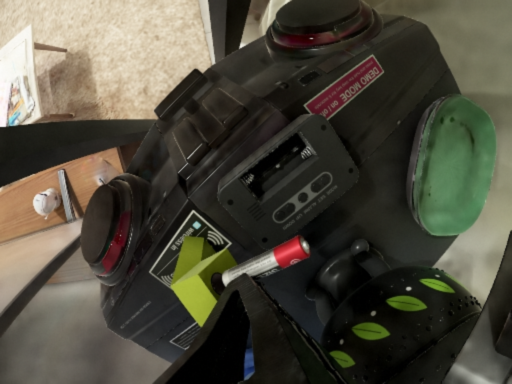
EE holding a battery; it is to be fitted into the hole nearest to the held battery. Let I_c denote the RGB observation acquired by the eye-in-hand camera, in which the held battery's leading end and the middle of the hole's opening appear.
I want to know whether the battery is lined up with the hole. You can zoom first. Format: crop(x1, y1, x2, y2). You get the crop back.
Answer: crop(190, 230, 320, 360)
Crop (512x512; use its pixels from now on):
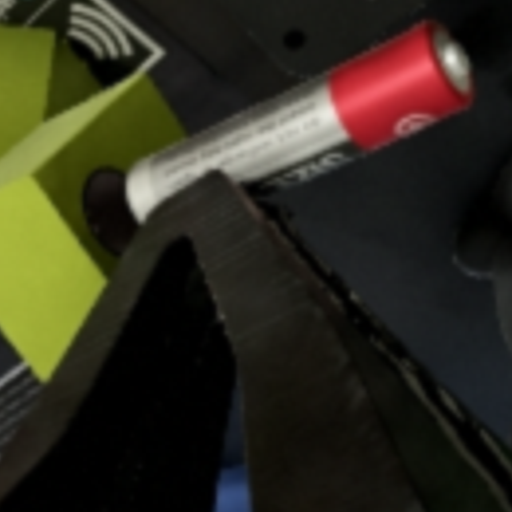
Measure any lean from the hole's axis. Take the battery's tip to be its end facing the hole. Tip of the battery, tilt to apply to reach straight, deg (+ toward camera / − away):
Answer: -2°
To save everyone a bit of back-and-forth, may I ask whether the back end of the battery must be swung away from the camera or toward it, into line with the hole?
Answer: Toward
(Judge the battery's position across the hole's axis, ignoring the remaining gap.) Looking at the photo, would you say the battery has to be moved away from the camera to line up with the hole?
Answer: Yes
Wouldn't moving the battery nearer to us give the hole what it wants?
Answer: No
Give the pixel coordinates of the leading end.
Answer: [152, 199]
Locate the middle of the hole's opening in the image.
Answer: [118, 212]
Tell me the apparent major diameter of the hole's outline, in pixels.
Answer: 85
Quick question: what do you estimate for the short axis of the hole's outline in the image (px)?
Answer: 56
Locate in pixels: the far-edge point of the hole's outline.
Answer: [144, 202]
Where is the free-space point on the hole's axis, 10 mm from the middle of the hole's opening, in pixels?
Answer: [172, 190]
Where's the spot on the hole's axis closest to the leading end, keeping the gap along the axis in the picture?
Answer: [165, 193]
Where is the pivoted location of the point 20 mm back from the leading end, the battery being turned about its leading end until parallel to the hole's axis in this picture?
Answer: [276, 145]
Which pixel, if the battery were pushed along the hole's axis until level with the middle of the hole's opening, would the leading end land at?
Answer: [105, 218]
